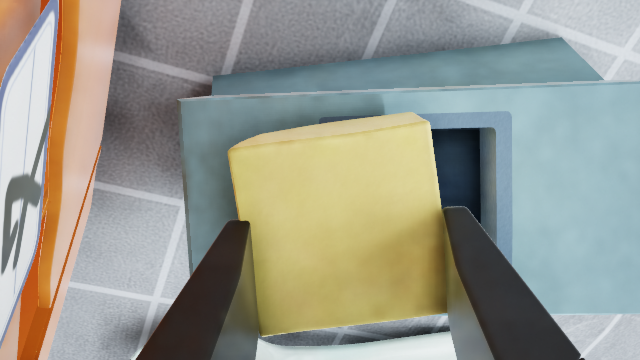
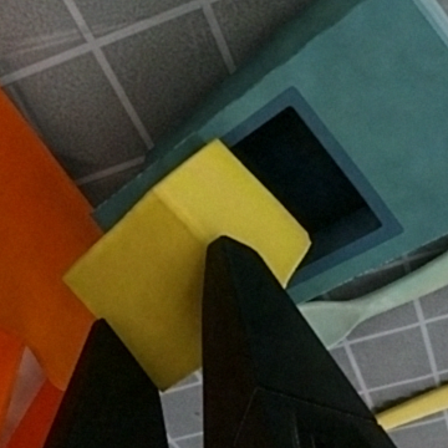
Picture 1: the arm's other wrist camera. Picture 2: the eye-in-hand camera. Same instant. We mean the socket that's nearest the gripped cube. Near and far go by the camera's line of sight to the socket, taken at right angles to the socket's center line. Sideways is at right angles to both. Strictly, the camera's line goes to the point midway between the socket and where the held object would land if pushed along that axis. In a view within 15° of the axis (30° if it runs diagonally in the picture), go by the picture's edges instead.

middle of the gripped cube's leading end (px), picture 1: (346, 197)
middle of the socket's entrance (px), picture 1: (416, 207)
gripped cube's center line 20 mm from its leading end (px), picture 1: (343, 217)
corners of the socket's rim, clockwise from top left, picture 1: (334, 131), (497, 126), (496, 281), (340, 283)
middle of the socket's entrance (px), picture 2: (279, 201)
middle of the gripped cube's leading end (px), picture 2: (219, 225)
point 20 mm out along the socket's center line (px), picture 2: (253, 238)
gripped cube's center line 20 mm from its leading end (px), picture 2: (187, 265)
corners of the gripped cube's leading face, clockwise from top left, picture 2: (136, 212), (217, 134), (314, 238), (221, 305)
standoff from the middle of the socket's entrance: 4.0 mm
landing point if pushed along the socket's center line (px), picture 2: (225, 218)
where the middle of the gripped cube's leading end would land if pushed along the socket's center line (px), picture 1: (346, 193)
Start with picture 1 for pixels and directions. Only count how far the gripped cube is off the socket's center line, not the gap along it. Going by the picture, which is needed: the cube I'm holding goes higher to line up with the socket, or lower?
lower
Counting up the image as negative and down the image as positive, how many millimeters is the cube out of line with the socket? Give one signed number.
-2.9 mm
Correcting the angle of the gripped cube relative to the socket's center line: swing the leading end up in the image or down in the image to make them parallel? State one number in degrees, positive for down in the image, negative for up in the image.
1
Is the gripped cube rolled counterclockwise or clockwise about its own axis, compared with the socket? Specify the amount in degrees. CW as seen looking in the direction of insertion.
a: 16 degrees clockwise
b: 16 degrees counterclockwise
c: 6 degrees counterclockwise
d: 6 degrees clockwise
c
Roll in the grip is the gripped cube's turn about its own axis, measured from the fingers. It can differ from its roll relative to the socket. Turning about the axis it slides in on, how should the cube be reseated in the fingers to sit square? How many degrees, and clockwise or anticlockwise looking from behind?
4 degrees clockwise
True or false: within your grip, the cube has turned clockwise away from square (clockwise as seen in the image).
False
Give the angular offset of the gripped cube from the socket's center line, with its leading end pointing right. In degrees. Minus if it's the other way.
-1
